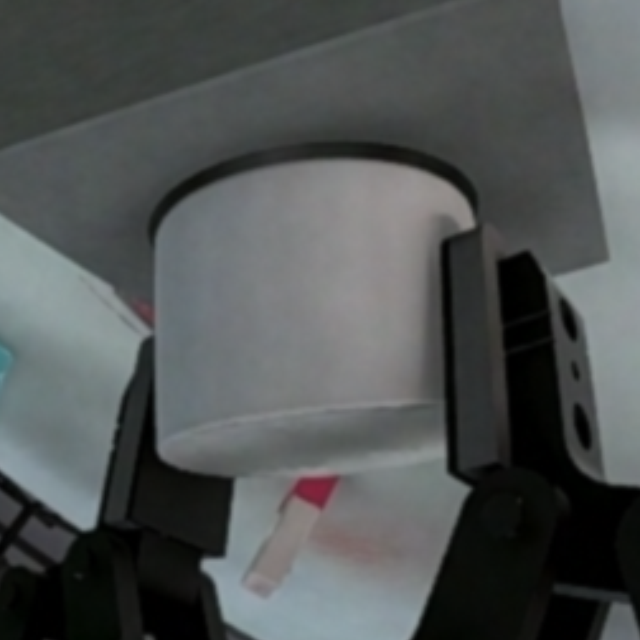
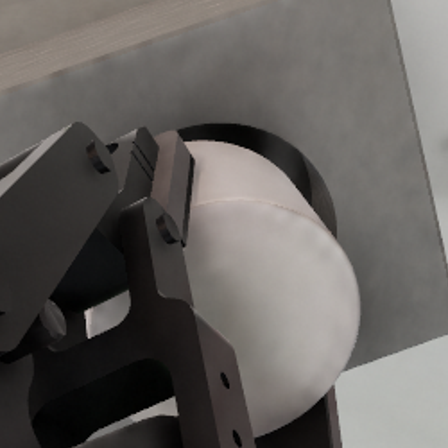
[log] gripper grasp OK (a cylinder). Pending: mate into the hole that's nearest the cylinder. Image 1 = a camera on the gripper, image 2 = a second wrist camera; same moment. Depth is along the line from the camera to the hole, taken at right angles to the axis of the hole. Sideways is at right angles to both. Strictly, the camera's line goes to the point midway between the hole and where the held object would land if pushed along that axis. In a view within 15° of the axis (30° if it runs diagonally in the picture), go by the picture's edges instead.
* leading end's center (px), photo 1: (314, 236)
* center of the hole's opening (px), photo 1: (314, 231)
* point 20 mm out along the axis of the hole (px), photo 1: (326, 337)
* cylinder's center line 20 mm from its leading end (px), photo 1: (325, 347)
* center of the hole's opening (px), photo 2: (214, 246)
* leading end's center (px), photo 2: (196, 252)
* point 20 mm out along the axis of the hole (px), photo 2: (230, 282)
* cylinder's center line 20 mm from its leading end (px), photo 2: (212, 291)
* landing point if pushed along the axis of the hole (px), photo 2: (193, 247)
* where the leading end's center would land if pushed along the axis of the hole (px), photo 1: (312, 219)
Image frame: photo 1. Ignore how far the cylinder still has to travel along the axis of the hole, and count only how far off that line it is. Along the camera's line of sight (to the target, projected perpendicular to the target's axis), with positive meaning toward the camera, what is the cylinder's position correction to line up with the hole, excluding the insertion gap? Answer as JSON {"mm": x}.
{"mm": -4.8}
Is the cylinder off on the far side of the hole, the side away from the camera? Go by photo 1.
No
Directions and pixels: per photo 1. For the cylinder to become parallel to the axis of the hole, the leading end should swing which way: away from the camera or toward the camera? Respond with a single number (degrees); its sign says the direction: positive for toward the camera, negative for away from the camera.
-0.8
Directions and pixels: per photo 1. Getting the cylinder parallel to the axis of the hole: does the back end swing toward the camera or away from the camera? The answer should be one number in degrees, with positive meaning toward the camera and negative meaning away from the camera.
0.8
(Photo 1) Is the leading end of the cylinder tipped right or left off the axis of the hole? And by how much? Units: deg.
0.6° right
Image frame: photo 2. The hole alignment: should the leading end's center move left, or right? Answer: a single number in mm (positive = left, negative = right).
-4.4
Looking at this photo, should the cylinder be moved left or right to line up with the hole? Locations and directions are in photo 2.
It should be moved right.
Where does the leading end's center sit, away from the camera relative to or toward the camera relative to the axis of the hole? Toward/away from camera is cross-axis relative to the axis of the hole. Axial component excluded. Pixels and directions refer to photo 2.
toward
